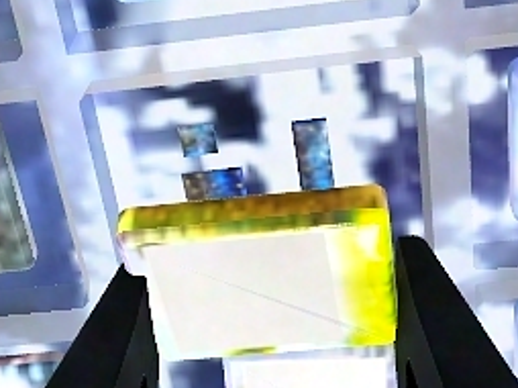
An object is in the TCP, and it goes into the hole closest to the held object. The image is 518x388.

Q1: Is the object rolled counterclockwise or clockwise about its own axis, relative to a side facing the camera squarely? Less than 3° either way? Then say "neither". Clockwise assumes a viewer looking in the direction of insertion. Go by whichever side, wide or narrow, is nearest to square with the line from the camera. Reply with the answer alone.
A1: Counterclockwise
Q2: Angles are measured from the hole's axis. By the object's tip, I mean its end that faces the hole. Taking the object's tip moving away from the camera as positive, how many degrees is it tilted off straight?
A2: -13°
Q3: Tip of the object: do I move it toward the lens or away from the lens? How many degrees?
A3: Away from the lens, 13°
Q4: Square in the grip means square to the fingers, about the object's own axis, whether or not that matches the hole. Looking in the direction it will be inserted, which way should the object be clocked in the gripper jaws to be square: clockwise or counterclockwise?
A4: Clockwise
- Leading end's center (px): (264, 261)
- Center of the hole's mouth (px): (264, 188)
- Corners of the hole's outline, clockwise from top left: (75, 94), (423, 55), (436, 274), (126, 304)
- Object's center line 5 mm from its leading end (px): (264, 292)
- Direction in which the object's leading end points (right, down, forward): [0.02, -0.66, 0.75]
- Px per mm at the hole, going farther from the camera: 5.9
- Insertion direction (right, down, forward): [0.02, -0.48, 0.88]
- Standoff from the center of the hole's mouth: 16 mm
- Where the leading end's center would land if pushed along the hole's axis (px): (264, 187)
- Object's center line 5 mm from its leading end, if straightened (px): (264, 286)
